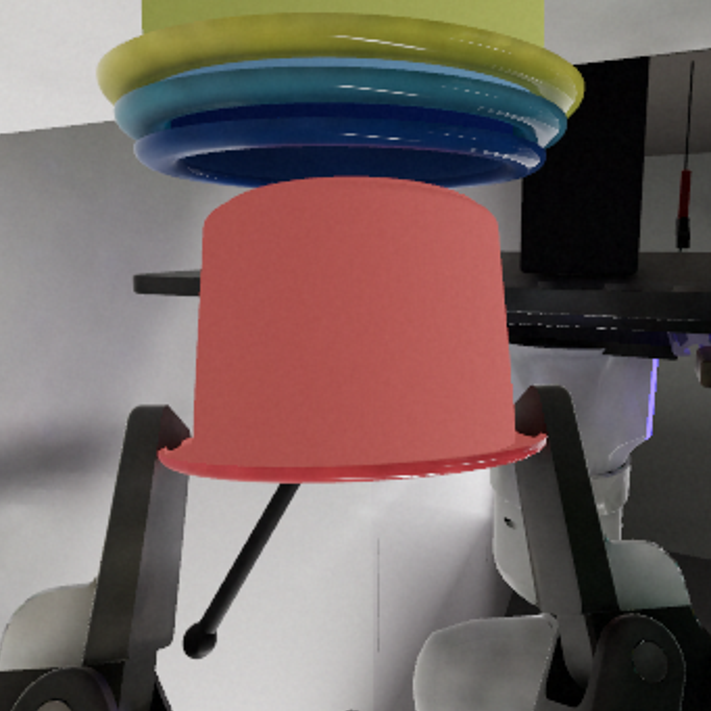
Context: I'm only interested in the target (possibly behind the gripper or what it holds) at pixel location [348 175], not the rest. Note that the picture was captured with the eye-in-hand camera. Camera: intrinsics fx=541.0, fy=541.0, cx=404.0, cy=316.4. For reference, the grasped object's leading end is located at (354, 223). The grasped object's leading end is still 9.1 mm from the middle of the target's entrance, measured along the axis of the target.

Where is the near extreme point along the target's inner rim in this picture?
(346, 147)
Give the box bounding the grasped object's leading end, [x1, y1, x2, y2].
[210, 172, 490, 253]
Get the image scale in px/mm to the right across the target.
5.2
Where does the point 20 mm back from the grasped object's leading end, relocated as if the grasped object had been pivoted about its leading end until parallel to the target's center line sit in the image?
(355, 323)
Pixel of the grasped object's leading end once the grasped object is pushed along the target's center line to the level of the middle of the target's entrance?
(353, 176)
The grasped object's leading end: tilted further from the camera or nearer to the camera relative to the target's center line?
Further
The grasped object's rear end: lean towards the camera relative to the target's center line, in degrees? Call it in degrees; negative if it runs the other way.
14
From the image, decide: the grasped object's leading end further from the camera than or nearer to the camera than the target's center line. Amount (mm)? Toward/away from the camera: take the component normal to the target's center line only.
Hard to tell from this view: somewhere between 10.0 mm nearer and 4.0 mm further. A closer look or another angle would help.
